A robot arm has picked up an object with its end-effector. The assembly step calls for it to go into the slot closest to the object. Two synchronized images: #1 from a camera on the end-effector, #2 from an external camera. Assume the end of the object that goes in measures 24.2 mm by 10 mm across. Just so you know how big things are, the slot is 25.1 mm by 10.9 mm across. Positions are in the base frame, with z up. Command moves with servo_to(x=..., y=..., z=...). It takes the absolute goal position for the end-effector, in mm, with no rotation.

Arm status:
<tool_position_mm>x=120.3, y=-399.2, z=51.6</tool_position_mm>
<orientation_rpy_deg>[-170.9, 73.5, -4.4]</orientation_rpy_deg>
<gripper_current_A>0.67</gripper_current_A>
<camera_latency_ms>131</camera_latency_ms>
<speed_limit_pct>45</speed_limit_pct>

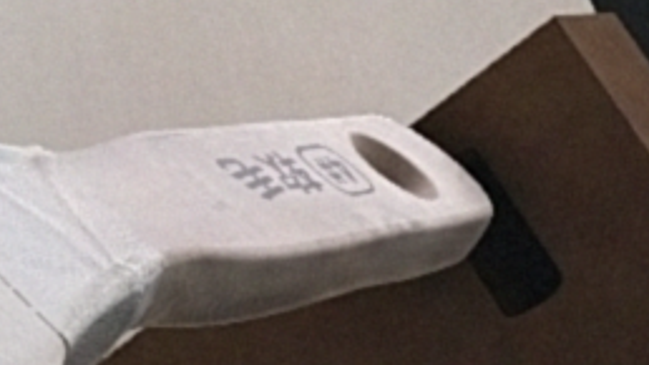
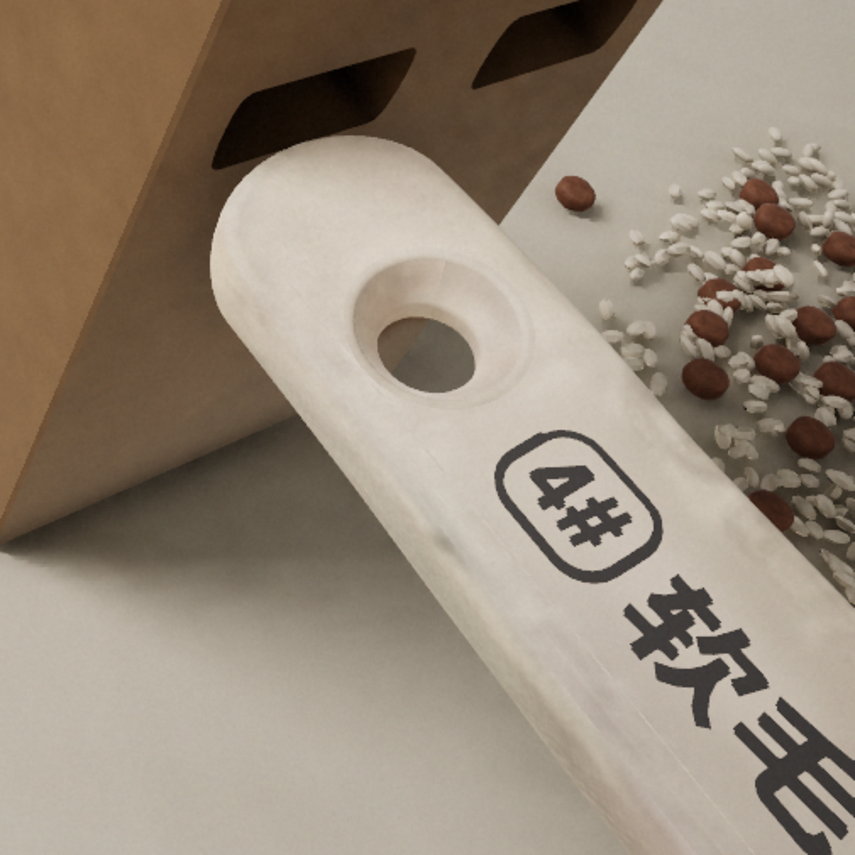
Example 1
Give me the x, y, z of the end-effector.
x=120.3, y=-399.2, z=51.6

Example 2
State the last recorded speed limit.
45%
